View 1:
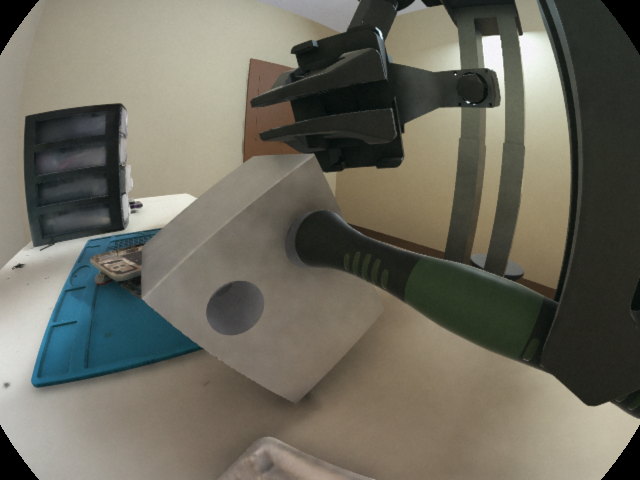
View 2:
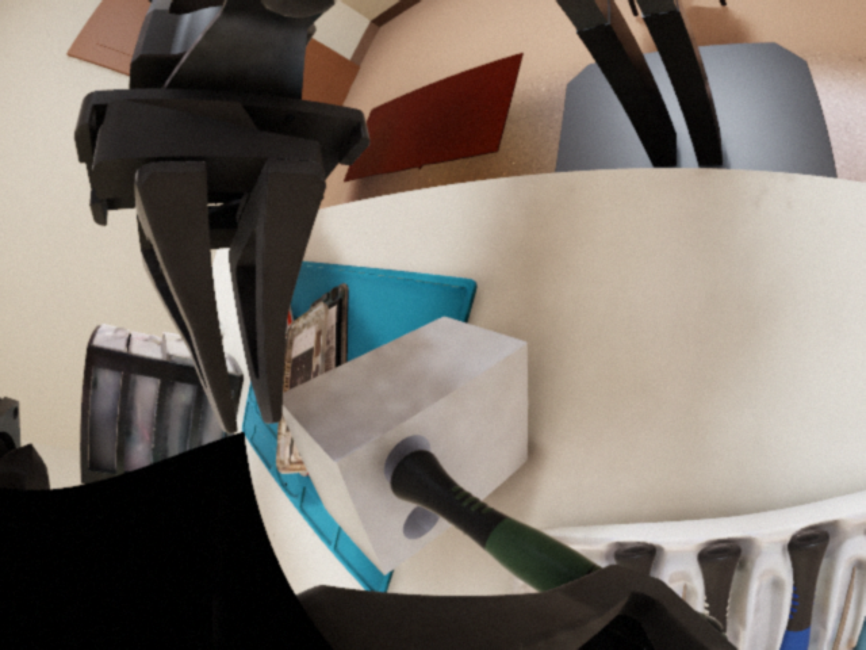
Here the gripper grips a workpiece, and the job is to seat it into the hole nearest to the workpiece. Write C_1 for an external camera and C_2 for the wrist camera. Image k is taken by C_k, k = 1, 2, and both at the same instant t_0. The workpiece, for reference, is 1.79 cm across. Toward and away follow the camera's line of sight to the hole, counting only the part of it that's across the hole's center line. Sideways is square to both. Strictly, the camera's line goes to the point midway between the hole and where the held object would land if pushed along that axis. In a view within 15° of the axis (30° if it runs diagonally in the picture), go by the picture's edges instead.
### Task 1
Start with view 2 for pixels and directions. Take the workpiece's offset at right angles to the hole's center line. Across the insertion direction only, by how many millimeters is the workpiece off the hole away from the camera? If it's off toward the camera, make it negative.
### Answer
-2 mm
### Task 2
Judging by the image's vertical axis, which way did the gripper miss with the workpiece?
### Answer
Down
